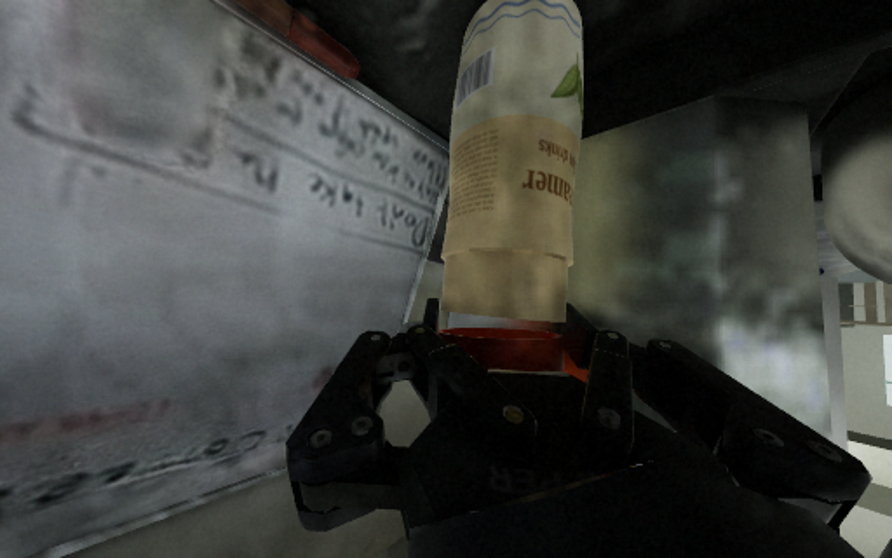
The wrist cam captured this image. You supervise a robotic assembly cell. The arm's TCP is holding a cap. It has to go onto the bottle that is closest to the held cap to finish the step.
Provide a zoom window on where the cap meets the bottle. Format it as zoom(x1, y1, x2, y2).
zoom(400, 210, 610, 420)
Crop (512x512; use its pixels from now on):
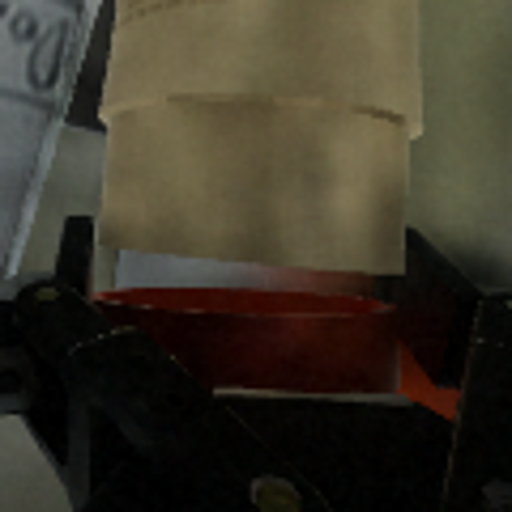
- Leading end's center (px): (236, 297)
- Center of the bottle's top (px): (241, 257)
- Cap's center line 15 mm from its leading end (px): (236, 358)
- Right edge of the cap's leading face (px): (396, 304)
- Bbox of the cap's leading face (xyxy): [89, 286, 397, 315]
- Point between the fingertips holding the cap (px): (230, 241)
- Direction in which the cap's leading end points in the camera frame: [0.02, -0.99, 0.11]
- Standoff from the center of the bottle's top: 11 mm
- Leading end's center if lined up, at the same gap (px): (238, 303)
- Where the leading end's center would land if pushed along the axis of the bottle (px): (239, 255)

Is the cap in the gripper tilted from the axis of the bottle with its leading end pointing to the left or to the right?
Left

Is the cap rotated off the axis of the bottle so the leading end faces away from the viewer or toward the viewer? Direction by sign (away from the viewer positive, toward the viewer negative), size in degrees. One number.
+1
